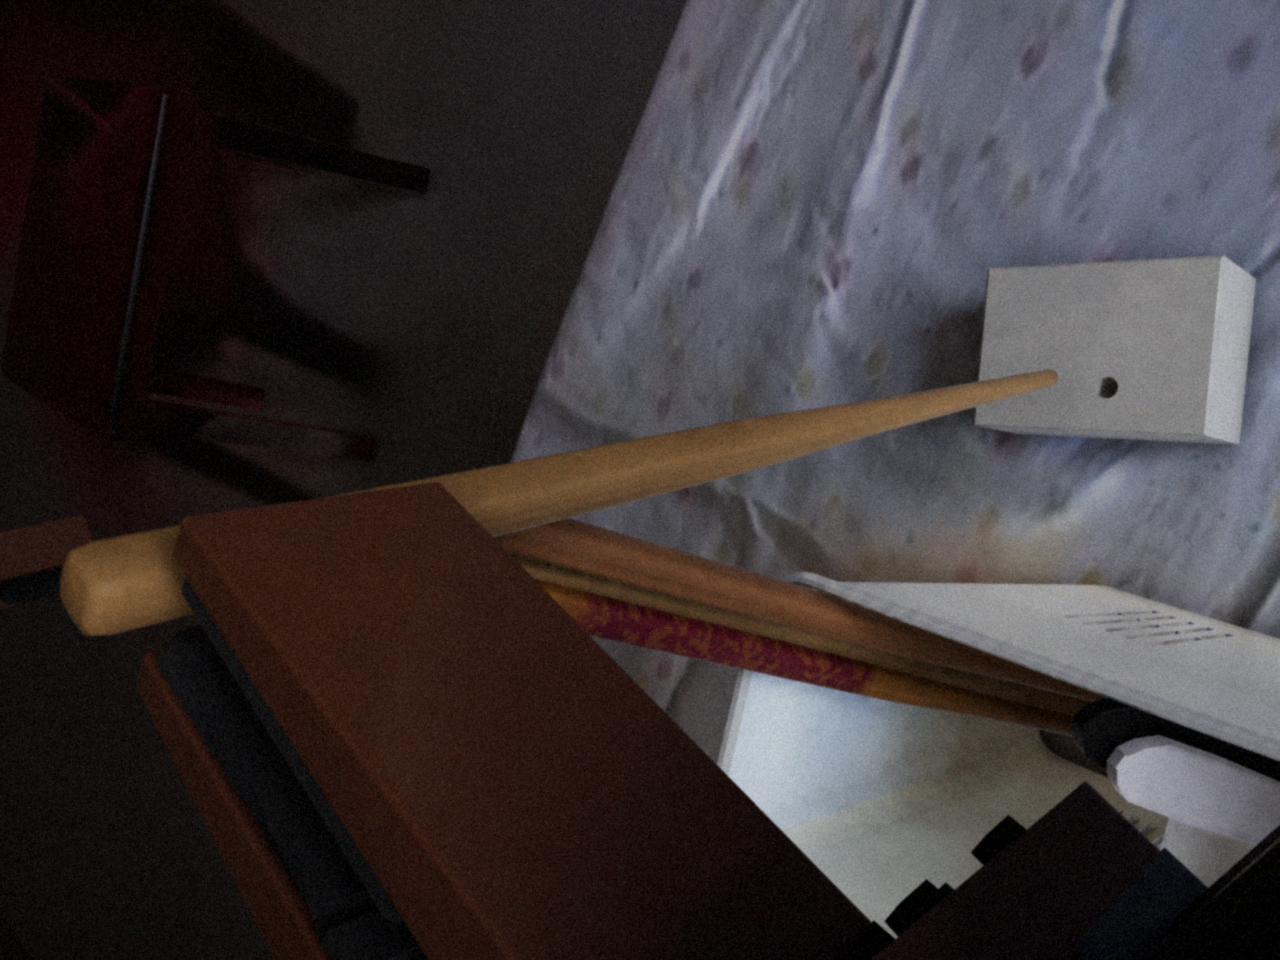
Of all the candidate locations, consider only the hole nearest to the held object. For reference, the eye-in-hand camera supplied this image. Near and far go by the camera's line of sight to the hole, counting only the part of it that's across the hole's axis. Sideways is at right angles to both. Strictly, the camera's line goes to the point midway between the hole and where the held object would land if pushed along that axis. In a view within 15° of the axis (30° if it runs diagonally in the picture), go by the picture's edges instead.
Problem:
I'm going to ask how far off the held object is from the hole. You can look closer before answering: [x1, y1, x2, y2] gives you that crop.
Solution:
[1010, 290, 1180, 460]
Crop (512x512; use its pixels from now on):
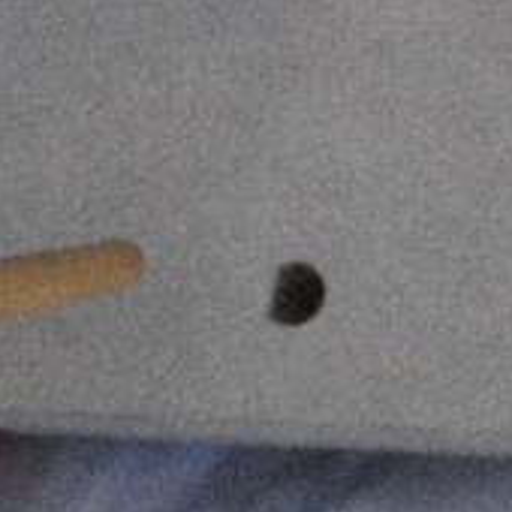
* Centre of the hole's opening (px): (291, 294)
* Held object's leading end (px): (124, 263)
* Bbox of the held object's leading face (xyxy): [98, 237, 150, 289]
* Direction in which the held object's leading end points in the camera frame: [0.62, -0.15, 0.77]
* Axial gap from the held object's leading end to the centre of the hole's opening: 32.8 mm
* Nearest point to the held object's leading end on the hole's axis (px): (155, 251)
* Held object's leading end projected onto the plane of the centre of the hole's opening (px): (261, 305)

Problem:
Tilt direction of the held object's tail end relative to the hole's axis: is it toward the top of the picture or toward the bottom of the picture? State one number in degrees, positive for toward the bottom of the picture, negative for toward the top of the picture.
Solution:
9

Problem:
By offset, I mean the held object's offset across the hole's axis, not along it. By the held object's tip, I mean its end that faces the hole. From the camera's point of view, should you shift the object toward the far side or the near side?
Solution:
The near side

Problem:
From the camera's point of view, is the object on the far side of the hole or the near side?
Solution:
The far side

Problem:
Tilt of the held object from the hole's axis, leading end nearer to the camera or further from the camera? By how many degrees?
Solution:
7° further

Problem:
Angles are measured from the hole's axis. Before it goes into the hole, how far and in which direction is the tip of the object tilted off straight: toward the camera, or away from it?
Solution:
7° away from the camera
